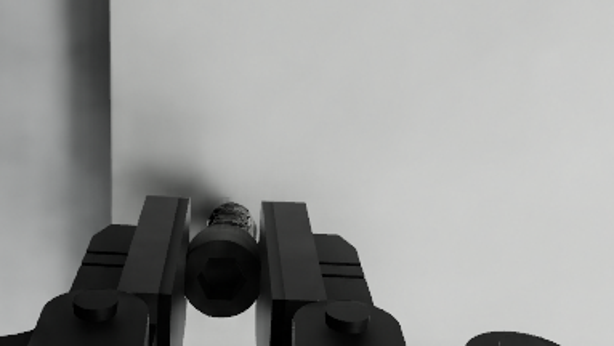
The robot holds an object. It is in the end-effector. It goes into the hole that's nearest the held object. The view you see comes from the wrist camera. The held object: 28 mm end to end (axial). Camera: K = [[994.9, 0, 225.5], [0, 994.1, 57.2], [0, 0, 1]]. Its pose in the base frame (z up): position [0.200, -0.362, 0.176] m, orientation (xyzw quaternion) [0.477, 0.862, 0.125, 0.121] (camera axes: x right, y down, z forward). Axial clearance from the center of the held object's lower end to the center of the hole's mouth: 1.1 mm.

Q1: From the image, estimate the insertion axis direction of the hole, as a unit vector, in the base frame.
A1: [0.00, 0.00, -1.00]

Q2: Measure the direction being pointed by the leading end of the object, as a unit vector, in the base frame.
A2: [0.19, 0.08, -0.98]

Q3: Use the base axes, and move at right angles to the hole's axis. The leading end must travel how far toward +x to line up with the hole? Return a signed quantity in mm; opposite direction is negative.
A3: 1.8

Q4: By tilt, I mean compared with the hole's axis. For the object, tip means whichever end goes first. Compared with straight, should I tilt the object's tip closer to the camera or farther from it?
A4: Closer to the camera.

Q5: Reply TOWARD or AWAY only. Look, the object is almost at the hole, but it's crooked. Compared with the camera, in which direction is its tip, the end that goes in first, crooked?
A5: AWAY

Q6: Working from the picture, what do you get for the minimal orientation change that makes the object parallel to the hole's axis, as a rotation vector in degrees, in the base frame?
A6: [-5, 11, 0]

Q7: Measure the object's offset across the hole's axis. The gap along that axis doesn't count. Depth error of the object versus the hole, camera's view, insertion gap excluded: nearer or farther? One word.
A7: nearer

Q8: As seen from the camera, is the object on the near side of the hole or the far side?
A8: near
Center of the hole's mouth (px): (231, 230)
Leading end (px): (231, 223)
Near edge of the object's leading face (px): (235, 202)
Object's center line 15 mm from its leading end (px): (226, 251)
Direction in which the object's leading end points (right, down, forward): [0.06, -0.13, 0.99]
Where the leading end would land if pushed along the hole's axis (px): (231, 220)
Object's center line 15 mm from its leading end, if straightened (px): (223, 269)
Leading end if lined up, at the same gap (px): (230, 234)
